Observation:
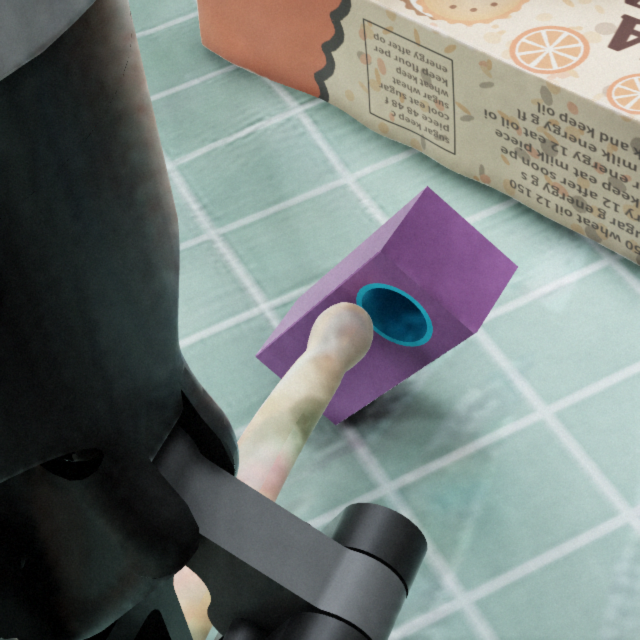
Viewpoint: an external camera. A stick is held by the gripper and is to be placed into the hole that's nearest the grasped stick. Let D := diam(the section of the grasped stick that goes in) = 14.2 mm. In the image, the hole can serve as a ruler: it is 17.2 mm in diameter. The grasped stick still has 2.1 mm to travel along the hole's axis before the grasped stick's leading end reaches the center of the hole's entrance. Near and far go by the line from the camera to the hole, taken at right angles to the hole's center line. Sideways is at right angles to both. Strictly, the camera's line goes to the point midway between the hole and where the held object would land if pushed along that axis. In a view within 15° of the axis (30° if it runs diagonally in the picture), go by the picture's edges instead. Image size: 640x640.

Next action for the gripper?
Swing the stick's rear end 5° left and 5° farther from the camera, pivoting on its leading end. Move the stick 7.9 mm right and 4.5 mm closer to the camera. Then guide it straight in.
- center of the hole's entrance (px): (394, 315)
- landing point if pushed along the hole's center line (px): (360, 305)
